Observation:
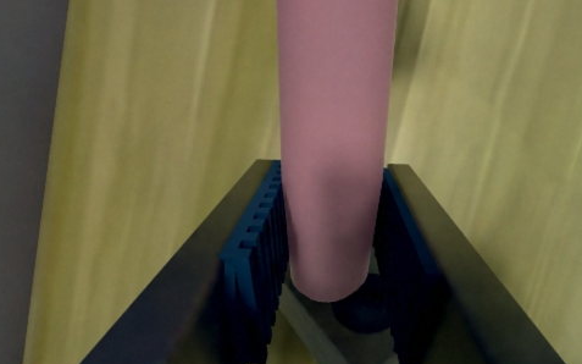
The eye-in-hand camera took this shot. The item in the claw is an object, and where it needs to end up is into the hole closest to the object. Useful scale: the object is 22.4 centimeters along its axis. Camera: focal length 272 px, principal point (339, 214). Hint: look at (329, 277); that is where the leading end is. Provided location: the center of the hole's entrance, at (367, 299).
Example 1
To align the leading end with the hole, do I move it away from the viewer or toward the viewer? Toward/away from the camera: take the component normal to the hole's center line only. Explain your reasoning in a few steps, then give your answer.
Leading end at (329, 277), hole at (367, 299)
Gap along the axis ≈ 12.7 mm
Pushed straight in, it lands at (330, 303)
Its miss has a component of 5.9 px toward the viewer
Scale that way ≈ 2.47 px/mm
Offset = 5.9 / 2.47 = 2.4 mm
Final answer: away
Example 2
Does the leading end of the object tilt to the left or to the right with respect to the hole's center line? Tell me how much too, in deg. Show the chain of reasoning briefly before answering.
Leading end at (329, 277)
50 mm back along its center line: (332, 110)
If it were straight, that would be at (327, 110)
The difference has a component of 4.2 px to the right
At about 4.91 px/mm, that's 4.2 / 4.91 = 0.9 mm
Its rear end leans asin(0.9 / 50) = 1° that way, so its leading end points to the left
Final answer: left, 1 degree
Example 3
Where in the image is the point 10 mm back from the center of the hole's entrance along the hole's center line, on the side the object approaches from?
(370, 280)
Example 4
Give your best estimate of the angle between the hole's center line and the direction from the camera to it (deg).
38 degrees
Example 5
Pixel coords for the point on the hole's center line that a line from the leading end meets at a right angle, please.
(370, 274)
